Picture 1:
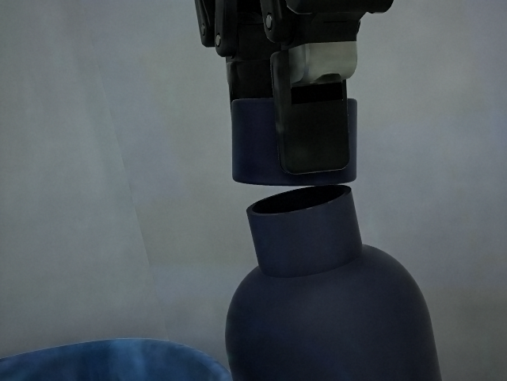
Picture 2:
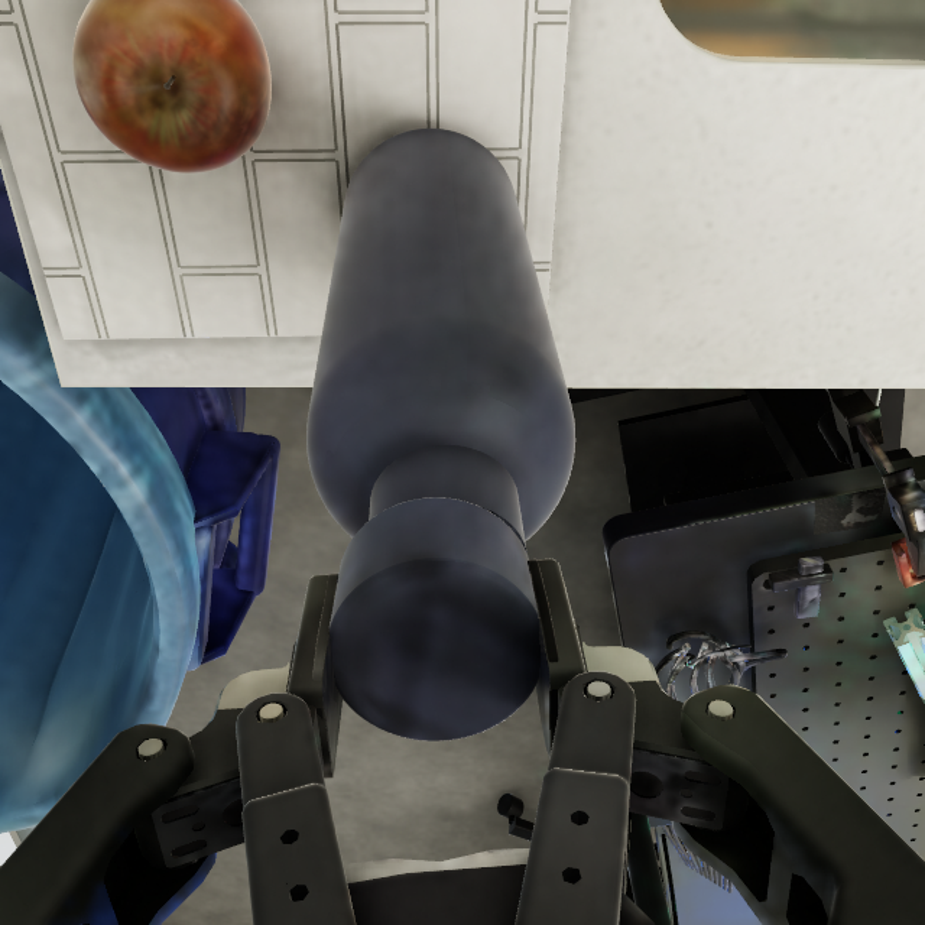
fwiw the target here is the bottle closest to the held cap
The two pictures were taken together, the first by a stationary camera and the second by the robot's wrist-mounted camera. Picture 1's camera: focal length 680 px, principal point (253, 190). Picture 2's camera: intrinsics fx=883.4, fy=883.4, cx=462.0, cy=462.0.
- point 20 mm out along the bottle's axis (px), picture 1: (286, 141)
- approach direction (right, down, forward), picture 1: [0.22, 0.96, 0.18]
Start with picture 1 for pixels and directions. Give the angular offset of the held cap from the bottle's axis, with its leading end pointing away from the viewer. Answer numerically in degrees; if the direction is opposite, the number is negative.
-5
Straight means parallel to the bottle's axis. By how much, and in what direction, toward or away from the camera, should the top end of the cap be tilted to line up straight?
5° toward the camera
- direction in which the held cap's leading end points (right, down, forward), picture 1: [0.01, 0.99, 0.11]
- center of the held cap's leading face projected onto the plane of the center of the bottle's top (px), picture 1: (297, 197)
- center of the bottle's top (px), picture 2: (447, 564)
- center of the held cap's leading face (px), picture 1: (294, 180)
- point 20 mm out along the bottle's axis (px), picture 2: (450, 631)
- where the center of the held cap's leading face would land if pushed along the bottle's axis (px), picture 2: (435, 562)
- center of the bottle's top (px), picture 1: (298, 199)
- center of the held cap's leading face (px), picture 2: (435, 581)
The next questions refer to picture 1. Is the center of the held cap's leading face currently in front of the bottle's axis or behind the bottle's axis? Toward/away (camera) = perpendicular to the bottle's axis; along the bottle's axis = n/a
behind
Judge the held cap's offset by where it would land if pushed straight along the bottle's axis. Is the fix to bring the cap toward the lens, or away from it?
Toward the lens, 2.9 mm.
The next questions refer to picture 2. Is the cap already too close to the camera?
Yes
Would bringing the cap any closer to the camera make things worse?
Yes
